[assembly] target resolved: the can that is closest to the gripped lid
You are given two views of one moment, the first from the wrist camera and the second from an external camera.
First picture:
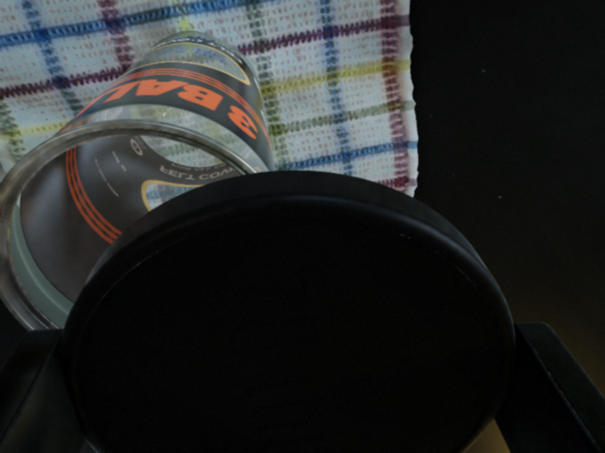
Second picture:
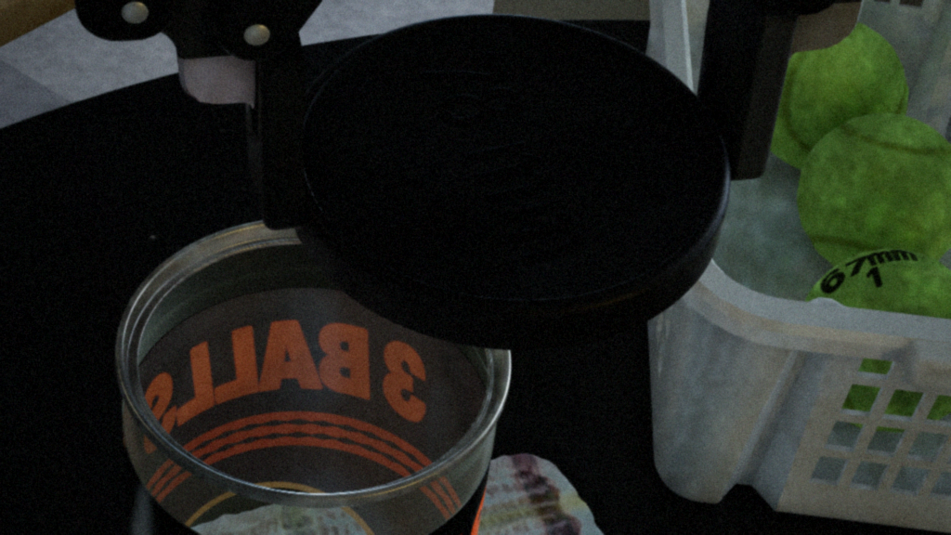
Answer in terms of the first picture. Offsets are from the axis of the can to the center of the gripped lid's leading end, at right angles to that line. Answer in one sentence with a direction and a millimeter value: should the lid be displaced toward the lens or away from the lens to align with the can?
It should be displaced 5.3 mm away from the lens.
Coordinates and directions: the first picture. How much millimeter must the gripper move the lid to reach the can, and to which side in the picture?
32.2 mm to the left
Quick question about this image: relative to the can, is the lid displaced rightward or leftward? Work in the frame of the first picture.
It's displaced rightward.
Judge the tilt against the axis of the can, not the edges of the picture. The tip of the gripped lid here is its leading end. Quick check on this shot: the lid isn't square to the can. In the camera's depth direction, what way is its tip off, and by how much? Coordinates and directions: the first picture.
Toward the camera, 3°
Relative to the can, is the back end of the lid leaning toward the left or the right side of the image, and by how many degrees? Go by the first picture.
Toward the left side, 3 degrees
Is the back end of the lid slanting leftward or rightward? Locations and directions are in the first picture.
It slants leftward.
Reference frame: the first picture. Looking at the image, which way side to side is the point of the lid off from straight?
Right
